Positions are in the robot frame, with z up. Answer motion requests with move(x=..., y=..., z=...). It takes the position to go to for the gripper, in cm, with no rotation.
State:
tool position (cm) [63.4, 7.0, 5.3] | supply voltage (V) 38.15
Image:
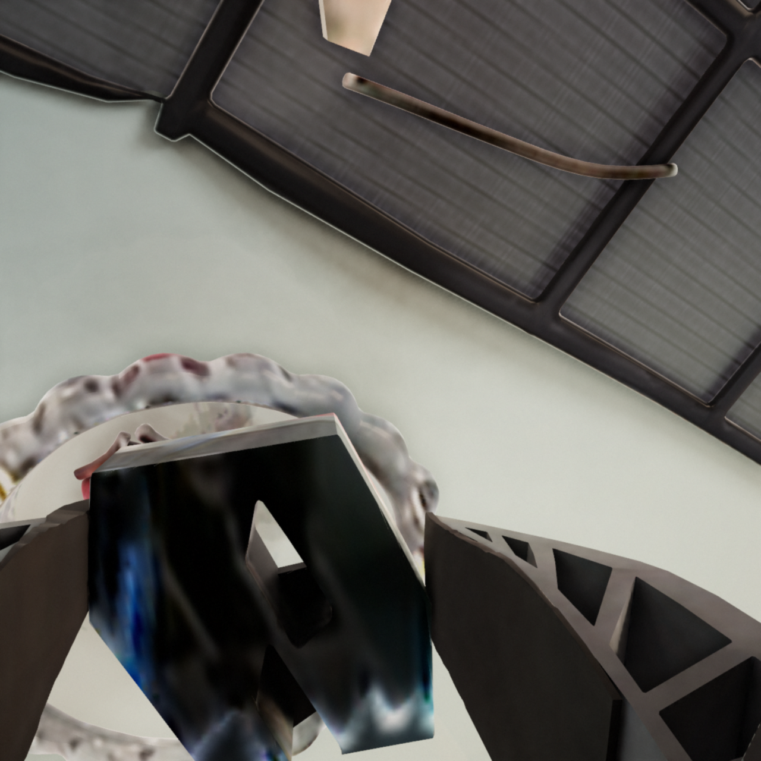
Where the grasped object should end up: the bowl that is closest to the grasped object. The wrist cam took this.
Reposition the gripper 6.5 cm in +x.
move(x=69.9, y=7.0, z=5.3)
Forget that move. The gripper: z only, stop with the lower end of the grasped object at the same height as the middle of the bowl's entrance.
move(x=63.4, y=7.0, z=4.3)
